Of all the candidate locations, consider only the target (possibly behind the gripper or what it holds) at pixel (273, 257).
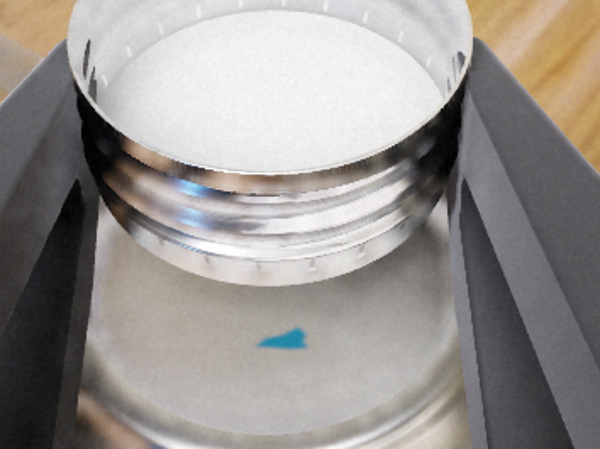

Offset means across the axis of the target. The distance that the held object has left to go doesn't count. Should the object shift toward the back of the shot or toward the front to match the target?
Toward the back
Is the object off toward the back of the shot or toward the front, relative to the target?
Toward the front
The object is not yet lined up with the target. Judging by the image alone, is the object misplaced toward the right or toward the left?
Toward the right
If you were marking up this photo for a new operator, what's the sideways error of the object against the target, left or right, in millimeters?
Right, 0.6 mm
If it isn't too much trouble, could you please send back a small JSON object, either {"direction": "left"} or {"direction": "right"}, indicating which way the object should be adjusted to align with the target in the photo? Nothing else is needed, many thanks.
{"direction": "left"}
